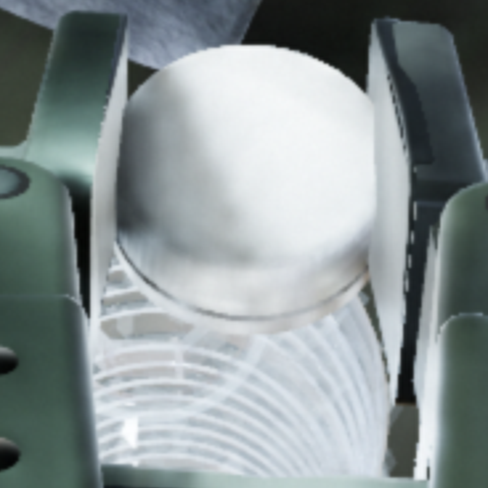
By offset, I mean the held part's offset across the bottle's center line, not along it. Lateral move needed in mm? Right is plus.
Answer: -10.7 mm
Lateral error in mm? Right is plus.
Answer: 10.7 mm
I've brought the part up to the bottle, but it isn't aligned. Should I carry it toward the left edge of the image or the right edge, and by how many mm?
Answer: The left edge, 10.7 mm
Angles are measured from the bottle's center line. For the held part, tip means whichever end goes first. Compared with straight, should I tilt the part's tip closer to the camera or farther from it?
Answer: Farther from the camera.
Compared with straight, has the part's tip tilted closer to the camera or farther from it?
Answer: Closer to the camera.
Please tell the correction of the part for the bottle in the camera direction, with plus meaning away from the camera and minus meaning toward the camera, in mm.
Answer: +4.6 mm
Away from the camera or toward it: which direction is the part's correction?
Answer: Away from the camera.
